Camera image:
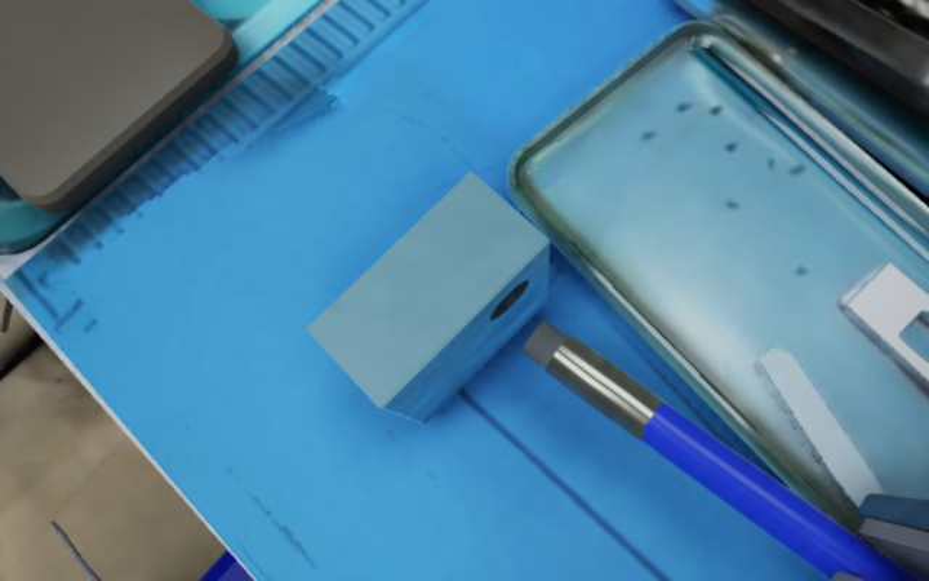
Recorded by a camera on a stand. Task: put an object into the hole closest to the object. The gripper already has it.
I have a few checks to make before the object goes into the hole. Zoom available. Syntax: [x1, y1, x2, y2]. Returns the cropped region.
[450, 200, 690, 440]
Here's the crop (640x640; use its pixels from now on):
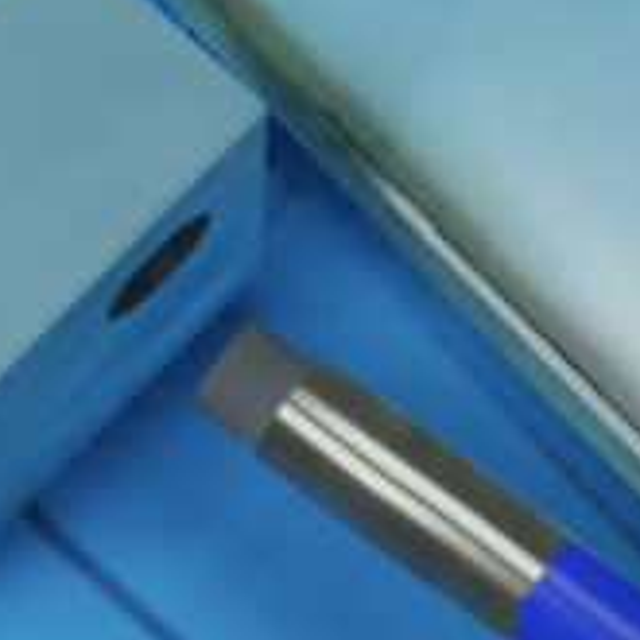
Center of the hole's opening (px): (159, 267)
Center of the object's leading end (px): (223, 361)
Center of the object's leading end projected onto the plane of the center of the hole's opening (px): (154, 297)
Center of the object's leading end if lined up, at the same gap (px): (230, 334)
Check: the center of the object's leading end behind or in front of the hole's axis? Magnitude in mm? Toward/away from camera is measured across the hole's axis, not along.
6.4 mm behind
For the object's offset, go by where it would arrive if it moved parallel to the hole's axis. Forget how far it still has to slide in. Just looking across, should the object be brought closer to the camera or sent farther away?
closer
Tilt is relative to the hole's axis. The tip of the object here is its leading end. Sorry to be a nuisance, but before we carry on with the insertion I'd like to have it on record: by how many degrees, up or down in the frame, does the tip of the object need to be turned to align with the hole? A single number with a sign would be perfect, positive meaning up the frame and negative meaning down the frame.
+8°
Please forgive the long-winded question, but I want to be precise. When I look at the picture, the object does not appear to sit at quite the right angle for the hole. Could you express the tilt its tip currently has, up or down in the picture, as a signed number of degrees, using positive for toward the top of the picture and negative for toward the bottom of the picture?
-8°
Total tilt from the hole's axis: 8 degrees
